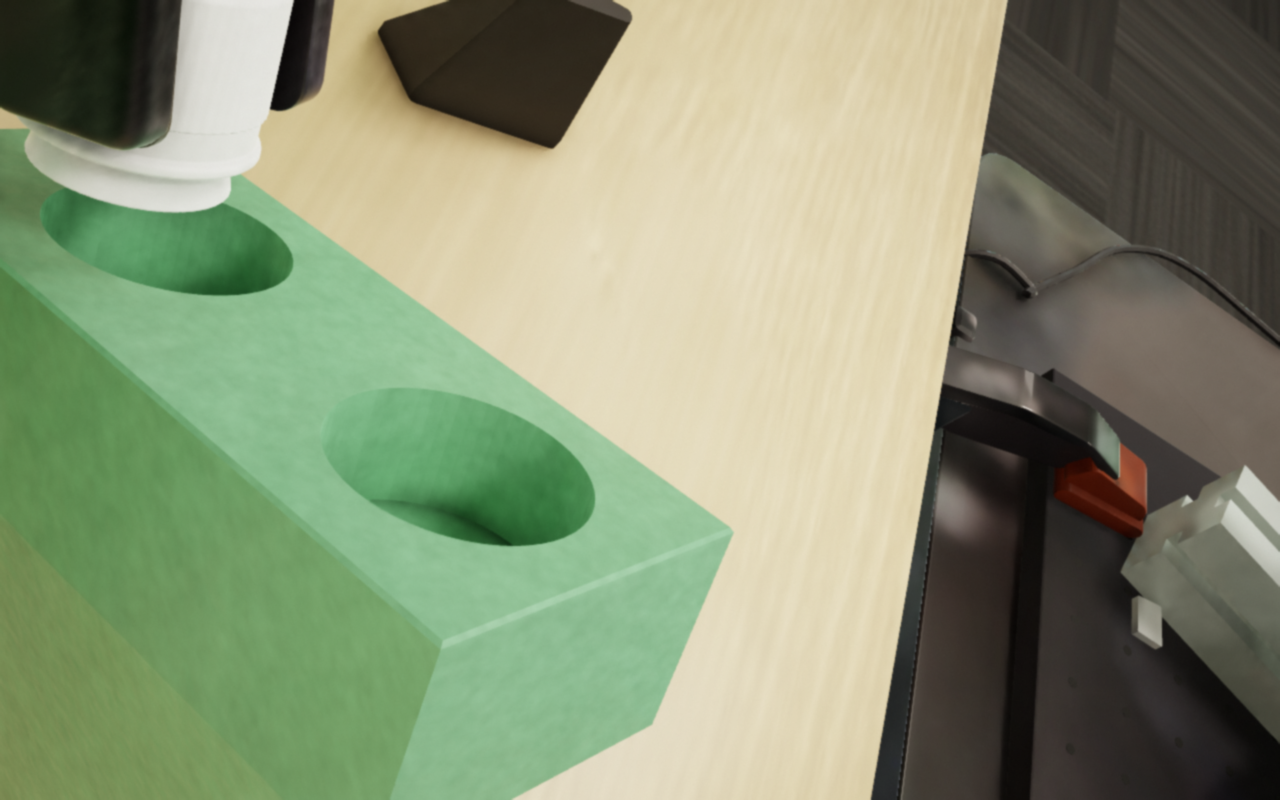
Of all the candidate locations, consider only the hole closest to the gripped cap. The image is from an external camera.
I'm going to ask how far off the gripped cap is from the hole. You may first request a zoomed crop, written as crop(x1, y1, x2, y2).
crop(0, 0, 460, 460)
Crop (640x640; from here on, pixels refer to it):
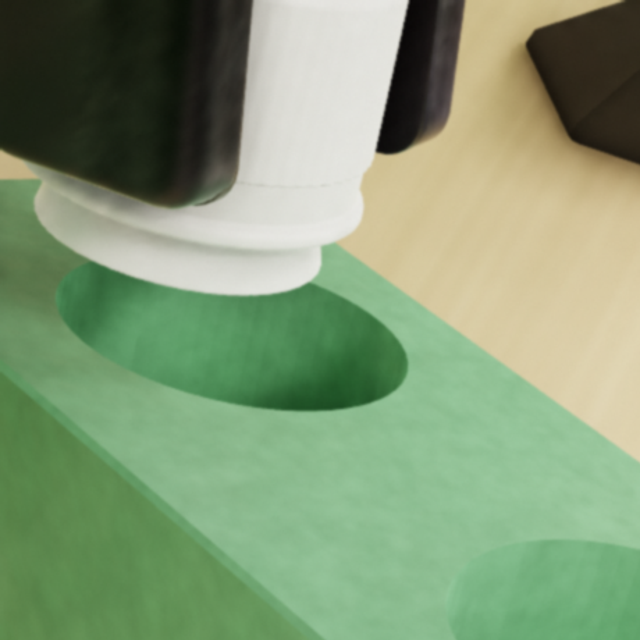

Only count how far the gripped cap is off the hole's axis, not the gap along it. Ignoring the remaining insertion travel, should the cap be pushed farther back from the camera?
Yes.

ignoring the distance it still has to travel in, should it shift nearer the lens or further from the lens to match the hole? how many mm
further from the lens, 7.2 mm
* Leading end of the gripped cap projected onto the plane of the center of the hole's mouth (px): [158, 342]
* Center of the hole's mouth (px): [237, 328]

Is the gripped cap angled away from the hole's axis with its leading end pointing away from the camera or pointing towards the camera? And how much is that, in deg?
0°
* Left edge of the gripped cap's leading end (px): [34, 198]
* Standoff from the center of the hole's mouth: 11.3 mm
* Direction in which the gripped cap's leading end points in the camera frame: [-0.32, 0.85, 0.42]

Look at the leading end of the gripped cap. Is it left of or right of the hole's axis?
Left

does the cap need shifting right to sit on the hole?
yes
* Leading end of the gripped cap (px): [180, 233]
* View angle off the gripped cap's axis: 68°
